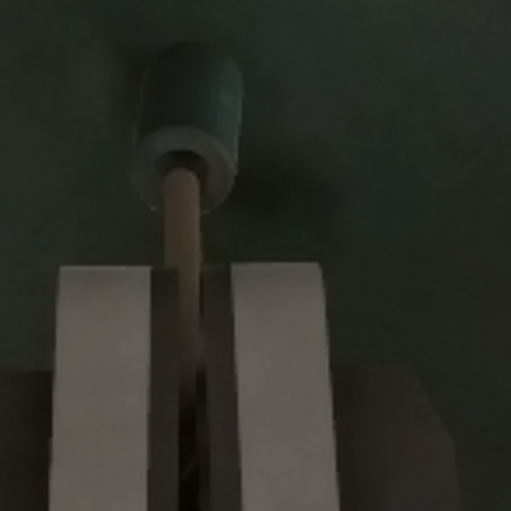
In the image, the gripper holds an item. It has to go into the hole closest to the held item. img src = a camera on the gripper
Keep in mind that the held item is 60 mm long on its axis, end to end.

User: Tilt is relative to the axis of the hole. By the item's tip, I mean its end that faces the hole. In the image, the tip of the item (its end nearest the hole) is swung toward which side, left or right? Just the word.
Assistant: left
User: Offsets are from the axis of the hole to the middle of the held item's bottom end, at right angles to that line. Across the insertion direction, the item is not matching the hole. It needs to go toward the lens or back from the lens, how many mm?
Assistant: Back from the lens, 1.6 mm.
